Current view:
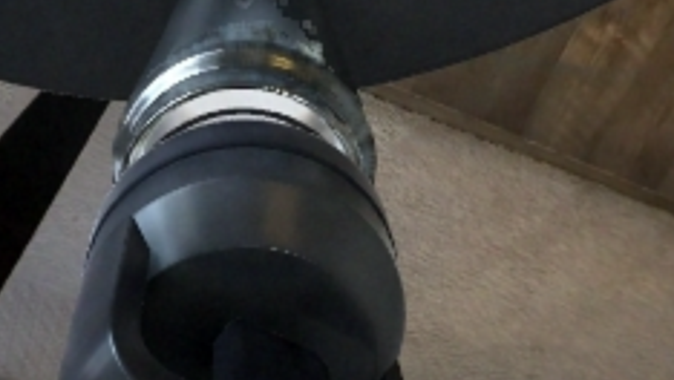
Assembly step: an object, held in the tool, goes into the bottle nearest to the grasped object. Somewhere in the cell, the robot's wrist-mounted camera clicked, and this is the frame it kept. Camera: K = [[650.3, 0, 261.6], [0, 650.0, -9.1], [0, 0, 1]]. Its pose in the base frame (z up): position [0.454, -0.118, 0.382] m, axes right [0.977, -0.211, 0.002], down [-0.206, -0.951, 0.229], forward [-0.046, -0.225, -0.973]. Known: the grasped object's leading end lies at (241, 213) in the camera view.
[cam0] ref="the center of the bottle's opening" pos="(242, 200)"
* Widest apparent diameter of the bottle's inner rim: 237 px
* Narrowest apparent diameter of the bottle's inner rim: 210 px
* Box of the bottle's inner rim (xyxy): [124, 90, 360, 302]
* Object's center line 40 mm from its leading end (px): (242, 310)
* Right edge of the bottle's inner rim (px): (361, 206)
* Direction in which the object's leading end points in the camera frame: [-0.04, -0.23, 0.97]
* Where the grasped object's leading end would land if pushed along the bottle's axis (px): (241, 210)

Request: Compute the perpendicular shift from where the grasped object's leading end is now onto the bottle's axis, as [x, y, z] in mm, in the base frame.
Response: [1.0, 3.2, 0.0]

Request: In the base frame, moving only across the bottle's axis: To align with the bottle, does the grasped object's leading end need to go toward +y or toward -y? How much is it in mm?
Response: +y, 3.2 mm

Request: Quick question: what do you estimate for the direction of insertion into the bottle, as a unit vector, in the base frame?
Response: [0.00, 0.00, -1.00]

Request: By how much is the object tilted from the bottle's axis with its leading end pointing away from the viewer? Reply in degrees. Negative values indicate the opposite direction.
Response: 0

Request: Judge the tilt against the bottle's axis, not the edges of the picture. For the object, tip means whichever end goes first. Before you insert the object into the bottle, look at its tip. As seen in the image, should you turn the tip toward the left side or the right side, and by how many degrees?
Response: The right side, 2 degrees
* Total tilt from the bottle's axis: 2 degrees
